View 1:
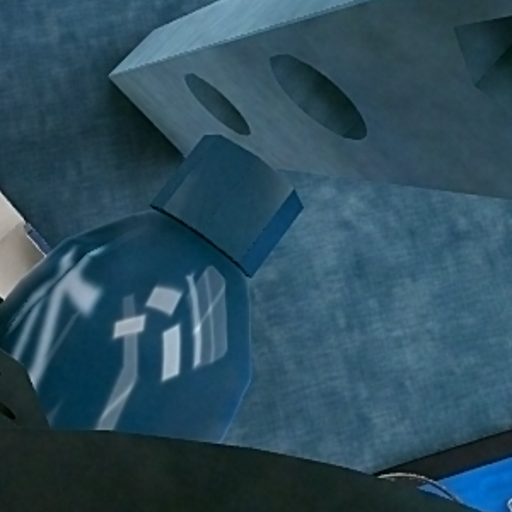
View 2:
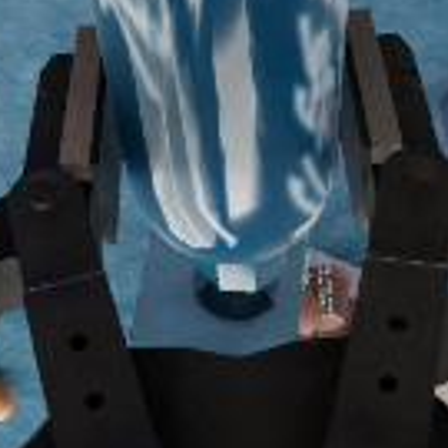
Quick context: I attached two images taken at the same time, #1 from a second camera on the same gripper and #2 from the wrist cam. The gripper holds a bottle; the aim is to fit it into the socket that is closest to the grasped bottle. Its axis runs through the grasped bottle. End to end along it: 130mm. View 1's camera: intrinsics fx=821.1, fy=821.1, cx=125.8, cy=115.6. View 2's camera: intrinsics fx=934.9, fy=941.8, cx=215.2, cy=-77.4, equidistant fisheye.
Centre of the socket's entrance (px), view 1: (316, 97)
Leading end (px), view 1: (253, 170)
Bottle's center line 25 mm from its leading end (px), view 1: (169, 283)
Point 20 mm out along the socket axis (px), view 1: (244, 174)
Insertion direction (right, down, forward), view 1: [0.69, -0.70, 0.16]
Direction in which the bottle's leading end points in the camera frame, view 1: [0.61, -0.77, 0.17]
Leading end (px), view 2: (242, 253)
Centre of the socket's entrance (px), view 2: (237, 281)
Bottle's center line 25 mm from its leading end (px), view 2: (237, 193)
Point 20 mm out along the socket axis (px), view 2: (242, 238)
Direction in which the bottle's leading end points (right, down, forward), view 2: [0.06, 0.77, 0.63]
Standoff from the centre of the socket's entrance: 19 mm
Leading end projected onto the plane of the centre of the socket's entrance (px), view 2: (236, 292)
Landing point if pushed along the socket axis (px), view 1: (323, 95)

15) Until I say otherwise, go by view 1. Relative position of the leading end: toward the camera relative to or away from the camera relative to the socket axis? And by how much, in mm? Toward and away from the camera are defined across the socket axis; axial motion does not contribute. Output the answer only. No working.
Toward, 3 mm

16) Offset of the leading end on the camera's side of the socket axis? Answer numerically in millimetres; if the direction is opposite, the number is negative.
3

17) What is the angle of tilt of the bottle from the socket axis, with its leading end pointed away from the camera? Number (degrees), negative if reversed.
0.0

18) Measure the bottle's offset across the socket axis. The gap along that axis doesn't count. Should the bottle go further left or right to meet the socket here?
left

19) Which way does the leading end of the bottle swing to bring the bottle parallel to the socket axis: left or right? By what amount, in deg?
Right, 6.3°

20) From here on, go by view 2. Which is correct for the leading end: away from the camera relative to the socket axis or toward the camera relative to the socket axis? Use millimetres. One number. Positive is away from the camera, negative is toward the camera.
-3

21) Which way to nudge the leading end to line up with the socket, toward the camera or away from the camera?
Away
